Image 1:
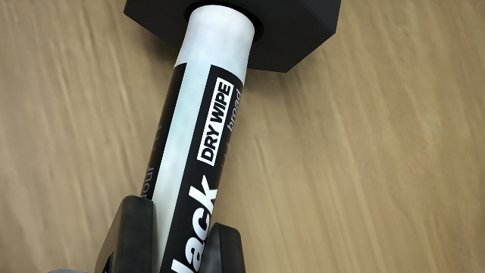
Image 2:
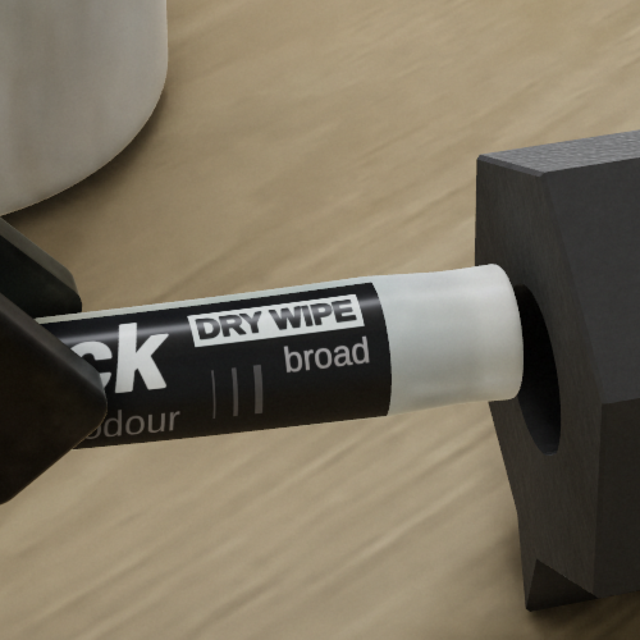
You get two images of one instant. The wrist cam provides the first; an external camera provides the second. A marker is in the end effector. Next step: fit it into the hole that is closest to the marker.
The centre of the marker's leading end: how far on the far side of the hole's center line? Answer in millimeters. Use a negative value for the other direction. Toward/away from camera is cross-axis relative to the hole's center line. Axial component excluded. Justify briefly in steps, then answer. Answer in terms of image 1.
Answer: Image 1: leading end at (222, 24), hole at (223, 24)
Image 2: leading end at (504, 332), hole at (533, 371)
Let g be the gap along the axis, d the offset away from image 1's camera, and s the offset to the right in image 1
s ≈ -0.4 mm
In image 1 it looks 0.1 mm out along the axis: 0.87 g + 0.48 d = 0.1
In image 2 it looks -5.8 mm across the axis (down is positive): 0.88 d + 0.48 s = -5.8
Solving: g = 3.6 mm, d = -6.4 mm
Answer: -6.4

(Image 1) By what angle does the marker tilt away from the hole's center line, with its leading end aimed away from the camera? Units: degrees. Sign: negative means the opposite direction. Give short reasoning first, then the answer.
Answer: Leading end at (222, 24)
50 mm back along its center line: (179, 193)
If it were straight, that would be at (179, 196)
The difference has a component of 2.2 px nearer to the camera
At about 0.74 px/mm, that's 2.2 / 0.74 = 3.0 mm
Its back end leans asin(3.0 / 50) = 3° that way, so its leading end points further from the camera
Answer: 3
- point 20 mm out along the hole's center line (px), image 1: (208, 85)
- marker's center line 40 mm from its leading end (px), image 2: (208, 366)
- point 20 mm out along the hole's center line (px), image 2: (388, 396)
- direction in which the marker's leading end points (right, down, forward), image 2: [0.95, -0.10, 0.31]
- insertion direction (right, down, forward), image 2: [0.95, -0.16, 0.28]
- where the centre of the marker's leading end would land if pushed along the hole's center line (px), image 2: (531, 328)
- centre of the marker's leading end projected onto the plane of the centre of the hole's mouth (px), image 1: (225, 12)
